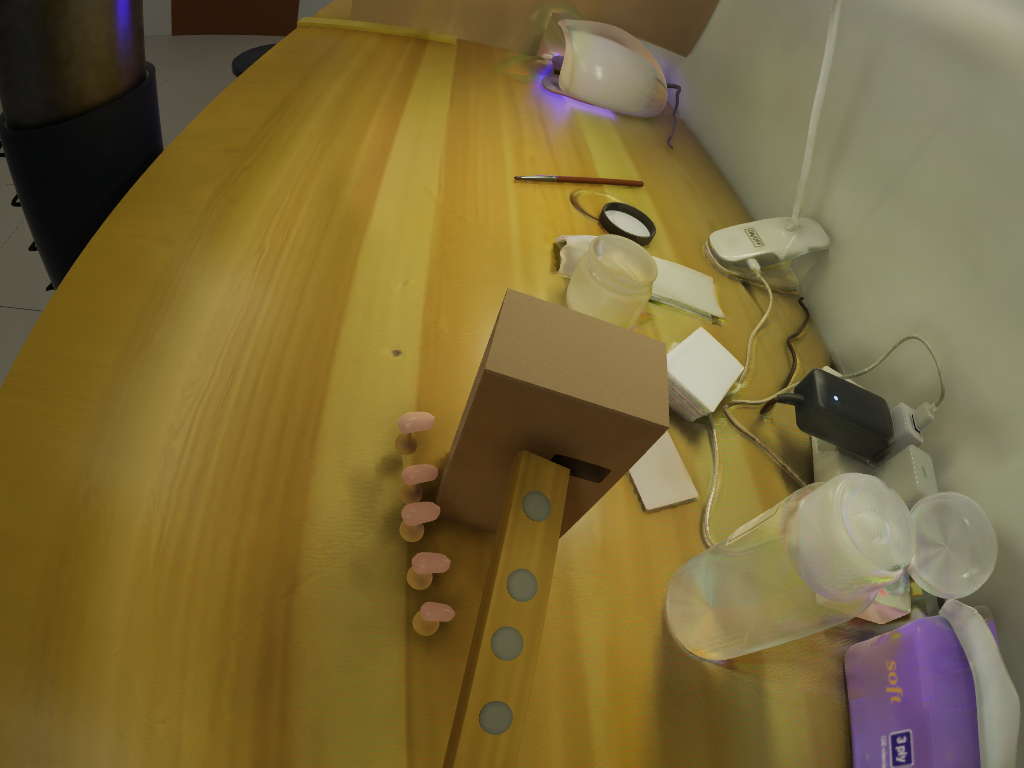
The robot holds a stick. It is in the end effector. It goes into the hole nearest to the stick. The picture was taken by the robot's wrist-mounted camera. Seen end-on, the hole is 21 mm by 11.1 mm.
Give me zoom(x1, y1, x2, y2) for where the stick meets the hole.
zoom(420, 370, 750, 700)
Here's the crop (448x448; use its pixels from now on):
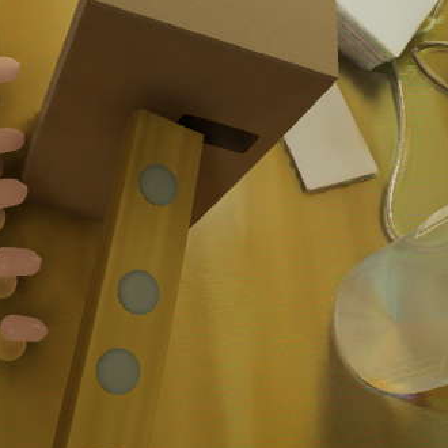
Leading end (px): (165, 126)
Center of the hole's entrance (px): (215, 134)
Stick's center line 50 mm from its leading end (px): (125, 330)
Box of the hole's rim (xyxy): [169, 112, 261, 154]
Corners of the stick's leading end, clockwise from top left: (125, 117), (140, 106), (205, 133), (188, 144)
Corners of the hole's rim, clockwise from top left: (183, 112), (261, 135), (243, 154), (169, 133)
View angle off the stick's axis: 63°
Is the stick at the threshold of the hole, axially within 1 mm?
No
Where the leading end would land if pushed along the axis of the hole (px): (168, 108)
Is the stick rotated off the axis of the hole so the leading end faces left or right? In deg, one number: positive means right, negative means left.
1
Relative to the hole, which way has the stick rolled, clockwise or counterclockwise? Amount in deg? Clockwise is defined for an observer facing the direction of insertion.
Clockwise, 12°
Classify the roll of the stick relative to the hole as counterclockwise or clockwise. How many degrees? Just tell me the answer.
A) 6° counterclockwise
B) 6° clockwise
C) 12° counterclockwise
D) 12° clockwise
D
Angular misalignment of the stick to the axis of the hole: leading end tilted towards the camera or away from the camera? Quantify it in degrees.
Towards, 4°
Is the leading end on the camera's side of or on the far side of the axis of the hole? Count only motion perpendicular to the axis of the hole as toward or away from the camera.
Camera's side
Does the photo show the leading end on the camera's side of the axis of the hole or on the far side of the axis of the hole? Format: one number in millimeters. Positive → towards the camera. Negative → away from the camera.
9.4
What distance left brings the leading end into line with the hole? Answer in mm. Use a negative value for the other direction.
-12.4
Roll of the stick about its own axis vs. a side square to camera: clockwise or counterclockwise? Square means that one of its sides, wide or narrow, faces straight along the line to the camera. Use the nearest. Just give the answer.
Clockwise
